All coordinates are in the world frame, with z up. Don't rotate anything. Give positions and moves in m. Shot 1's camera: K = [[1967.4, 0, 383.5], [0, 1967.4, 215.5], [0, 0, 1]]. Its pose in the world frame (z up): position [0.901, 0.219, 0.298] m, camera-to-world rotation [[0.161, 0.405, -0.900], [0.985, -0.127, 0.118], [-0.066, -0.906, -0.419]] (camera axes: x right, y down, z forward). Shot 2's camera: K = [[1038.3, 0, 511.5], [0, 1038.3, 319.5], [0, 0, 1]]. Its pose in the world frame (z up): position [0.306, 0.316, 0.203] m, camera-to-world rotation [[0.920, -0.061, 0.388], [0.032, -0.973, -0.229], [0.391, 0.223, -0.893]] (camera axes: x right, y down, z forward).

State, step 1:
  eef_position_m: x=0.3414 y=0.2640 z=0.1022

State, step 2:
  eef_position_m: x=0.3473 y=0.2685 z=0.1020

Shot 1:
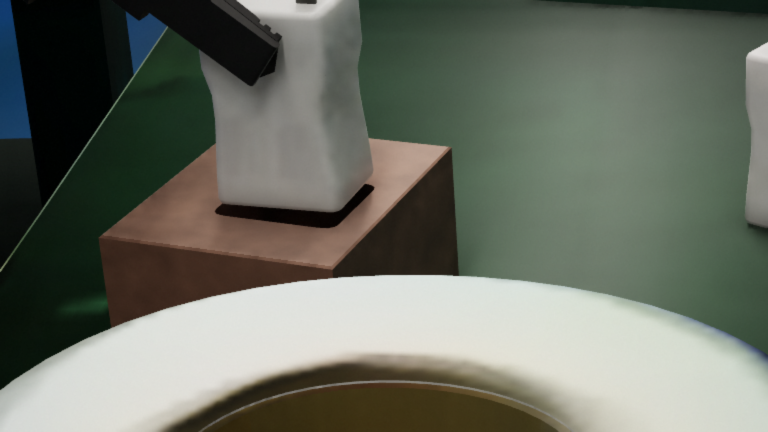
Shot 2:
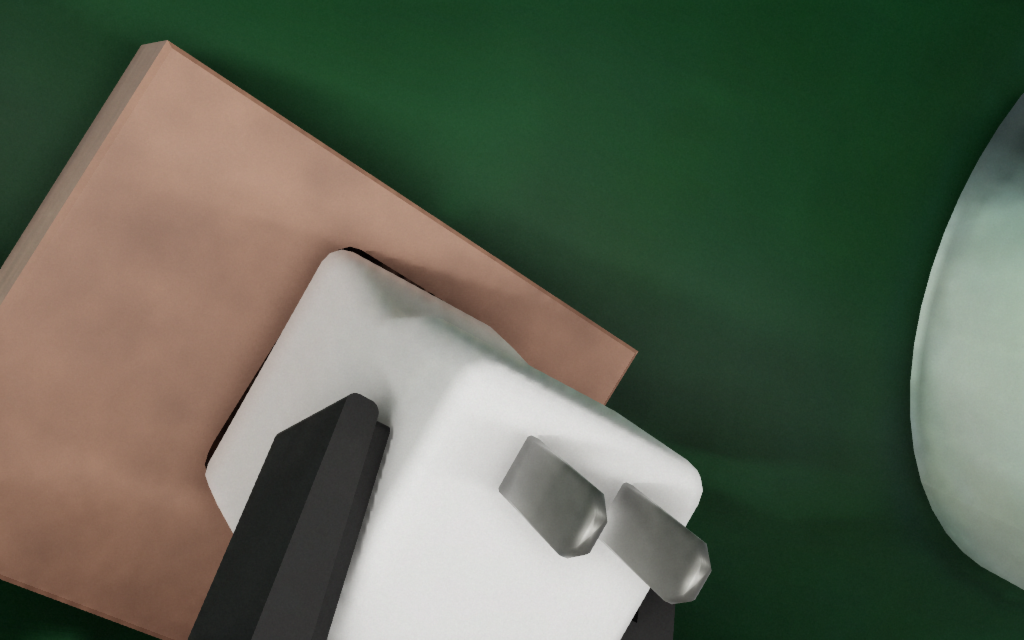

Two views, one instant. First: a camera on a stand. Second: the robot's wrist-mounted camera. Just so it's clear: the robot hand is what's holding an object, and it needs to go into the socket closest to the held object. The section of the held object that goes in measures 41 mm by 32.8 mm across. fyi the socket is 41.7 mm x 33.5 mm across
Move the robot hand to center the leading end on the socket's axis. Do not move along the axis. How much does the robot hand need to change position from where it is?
x=0.0013 y=-0.0011 z=0.0000
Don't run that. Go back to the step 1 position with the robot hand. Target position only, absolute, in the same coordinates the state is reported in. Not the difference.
x=0.3414 y=0.2640 z=0.1022
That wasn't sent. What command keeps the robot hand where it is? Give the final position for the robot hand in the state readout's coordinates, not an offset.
x=0.3473 y=0.2685 z=0.1020
